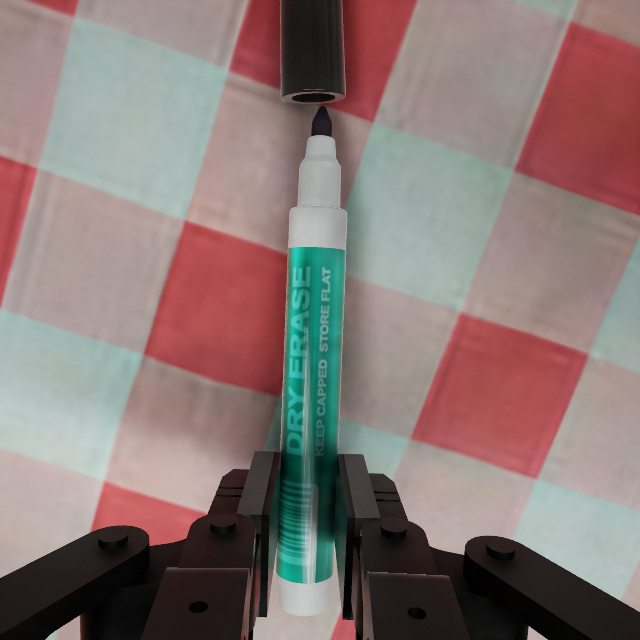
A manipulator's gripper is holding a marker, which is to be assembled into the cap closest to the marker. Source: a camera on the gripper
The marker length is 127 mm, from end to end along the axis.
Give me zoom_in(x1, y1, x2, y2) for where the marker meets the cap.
zoom_in(250, 40, 430, 220)
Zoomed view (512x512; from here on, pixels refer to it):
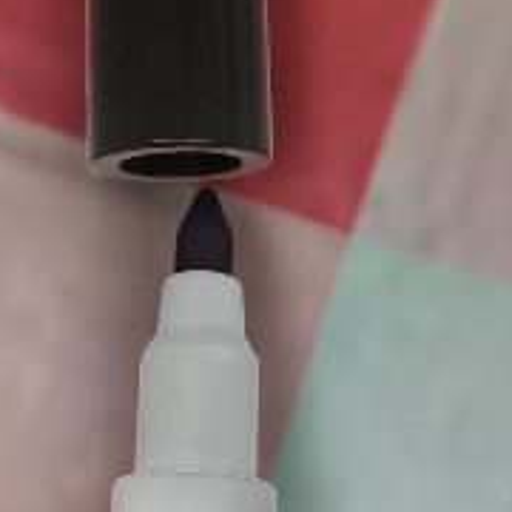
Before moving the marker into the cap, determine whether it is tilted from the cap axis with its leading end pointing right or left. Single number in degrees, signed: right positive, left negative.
+3.5
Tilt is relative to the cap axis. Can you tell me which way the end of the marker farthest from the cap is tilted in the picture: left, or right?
Left
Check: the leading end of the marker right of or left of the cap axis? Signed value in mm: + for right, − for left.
+2.3
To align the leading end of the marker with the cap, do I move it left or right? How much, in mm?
left, 2.3 mm
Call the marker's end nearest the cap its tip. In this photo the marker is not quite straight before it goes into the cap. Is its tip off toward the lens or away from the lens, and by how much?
Away from the lens, 8.9°
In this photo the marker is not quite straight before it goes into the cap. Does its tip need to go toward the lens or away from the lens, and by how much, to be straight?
Toward the lens, 8.9°
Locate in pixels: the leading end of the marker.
(206,189)
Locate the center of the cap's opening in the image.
(180,164)
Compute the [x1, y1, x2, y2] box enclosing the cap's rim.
[119, 152, 241, 176]
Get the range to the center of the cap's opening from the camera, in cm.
15.8 cm
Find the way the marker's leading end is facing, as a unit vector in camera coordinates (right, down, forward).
[0.04, -1.00, -0.02]
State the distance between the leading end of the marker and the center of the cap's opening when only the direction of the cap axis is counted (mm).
2.2 mm
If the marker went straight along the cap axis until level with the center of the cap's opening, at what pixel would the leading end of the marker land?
(206,164)
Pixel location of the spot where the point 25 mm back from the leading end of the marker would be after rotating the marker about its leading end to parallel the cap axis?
(212,475)
